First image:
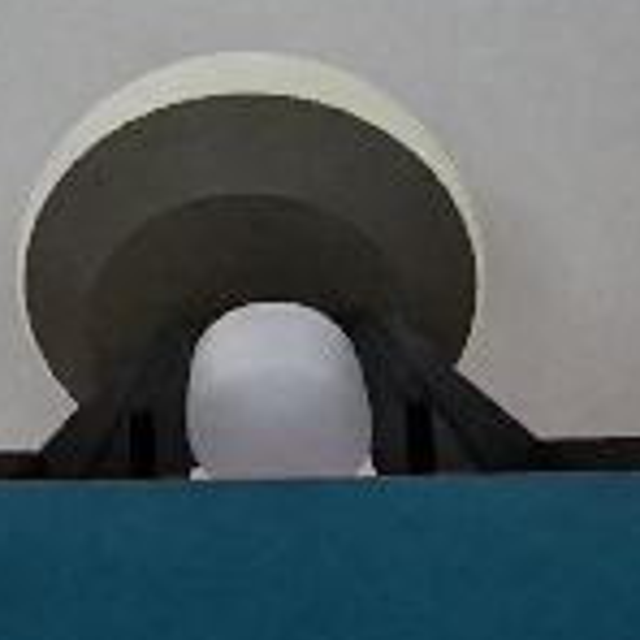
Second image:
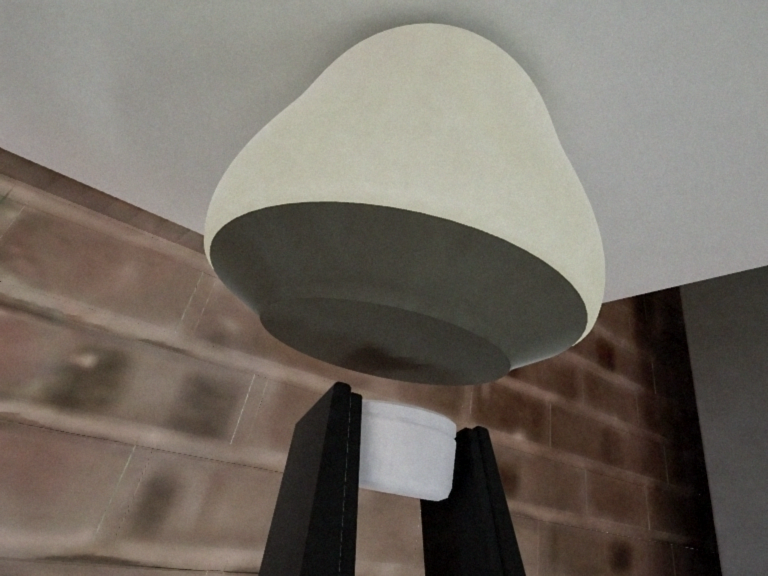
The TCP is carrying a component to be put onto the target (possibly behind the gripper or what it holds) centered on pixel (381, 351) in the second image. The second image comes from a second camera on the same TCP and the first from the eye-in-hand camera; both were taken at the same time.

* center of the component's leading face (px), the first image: (274, 373)
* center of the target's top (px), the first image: (245, 339)
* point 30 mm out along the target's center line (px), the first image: (249, 451)
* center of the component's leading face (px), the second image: (395, 415)
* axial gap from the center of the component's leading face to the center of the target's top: 16.5 mm
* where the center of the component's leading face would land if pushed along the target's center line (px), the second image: (406, 355)
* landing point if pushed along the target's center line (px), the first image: (269, 319)
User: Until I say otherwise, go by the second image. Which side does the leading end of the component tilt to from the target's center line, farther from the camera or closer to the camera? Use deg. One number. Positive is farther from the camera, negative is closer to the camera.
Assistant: 4
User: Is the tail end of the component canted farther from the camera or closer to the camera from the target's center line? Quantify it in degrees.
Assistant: 4° closer
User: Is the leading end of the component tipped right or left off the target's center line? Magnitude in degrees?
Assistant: 2° left
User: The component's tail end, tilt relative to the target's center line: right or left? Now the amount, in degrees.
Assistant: 2° right
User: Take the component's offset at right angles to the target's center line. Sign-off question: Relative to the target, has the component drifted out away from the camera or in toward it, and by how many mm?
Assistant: In toward the camera, 1.7 mm
